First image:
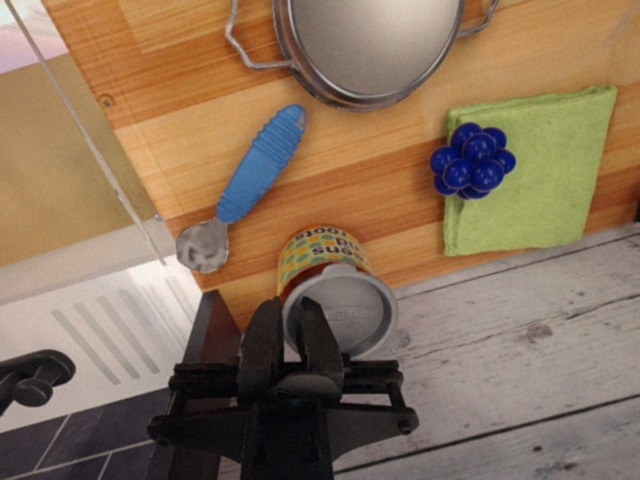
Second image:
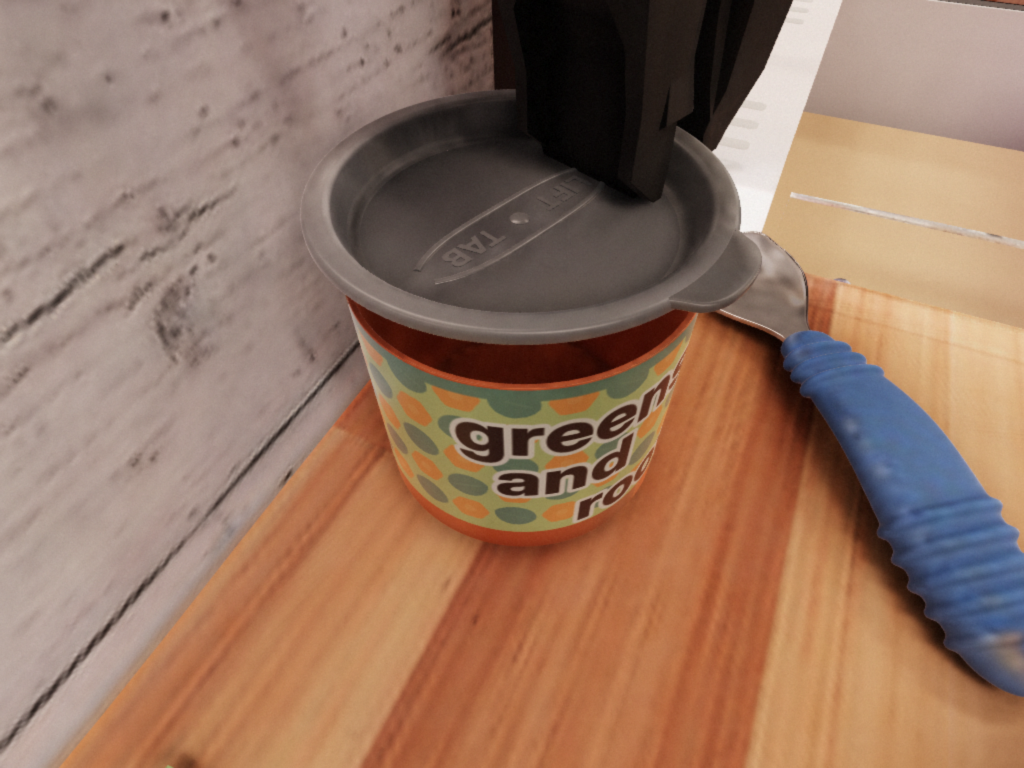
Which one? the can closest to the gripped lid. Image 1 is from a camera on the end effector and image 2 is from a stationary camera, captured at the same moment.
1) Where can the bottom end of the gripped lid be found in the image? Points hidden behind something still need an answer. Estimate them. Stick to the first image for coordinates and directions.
x=338, y=313
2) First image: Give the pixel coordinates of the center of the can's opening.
x=330, y=306
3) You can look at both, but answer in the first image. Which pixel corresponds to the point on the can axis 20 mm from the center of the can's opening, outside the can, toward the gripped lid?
x=335, y=330
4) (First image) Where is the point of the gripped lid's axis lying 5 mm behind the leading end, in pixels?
x=339, y=319
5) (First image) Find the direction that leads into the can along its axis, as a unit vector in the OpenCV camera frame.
[-0.09, -0.45, 0.89]
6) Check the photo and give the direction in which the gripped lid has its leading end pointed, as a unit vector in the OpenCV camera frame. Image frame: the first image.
[-0.08, -0.45, 0.89]
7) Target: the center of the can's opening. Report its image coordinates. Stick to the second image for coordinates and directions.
x=523, y=252
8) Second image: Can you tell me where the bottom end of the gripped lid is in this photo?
x=519, y=220
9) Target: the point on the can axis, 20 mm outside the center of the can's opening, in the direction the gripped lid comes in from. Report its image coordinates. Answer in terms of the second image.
x=524, y=143
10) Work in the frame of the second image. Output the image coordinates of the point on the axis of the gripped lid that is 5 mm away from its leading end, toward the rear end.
x=519, y=193
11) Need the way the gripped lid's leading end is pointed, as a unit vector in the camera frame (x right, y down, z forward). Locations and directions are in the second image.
[0.00, 0.65, 0.76]
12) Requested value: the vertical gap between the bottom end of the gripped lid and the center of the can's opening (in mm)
9
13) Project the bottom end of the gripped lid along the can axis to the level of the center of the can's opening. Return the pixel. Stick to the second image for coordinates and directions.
x=519, y=265
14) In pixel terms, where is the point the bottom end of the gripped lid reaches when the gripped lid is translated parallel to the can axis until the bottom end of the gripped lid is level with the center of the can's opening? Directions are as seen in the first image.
x=336, y=303
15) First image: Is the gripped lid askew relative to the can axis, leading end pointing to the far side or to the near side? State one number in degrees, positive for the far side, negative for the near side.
0
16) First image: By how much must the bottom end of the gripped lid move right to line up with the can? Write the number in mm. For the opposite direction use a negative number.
-4
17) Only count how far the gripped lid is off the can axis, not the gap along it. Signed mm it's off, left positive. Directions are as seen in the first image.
-4 mm
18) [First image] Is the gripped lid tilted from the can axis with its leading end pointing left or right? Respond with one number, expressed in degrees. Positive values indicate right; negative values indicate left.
0
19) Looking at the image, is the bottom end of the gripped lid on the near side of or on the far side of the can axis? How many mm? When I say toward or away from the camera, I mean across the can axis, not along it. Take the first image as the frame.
1 mm to the near side
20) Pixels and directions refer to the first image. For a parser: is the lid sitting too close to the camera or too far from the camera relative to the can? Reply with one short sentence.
It is too close to the camera.
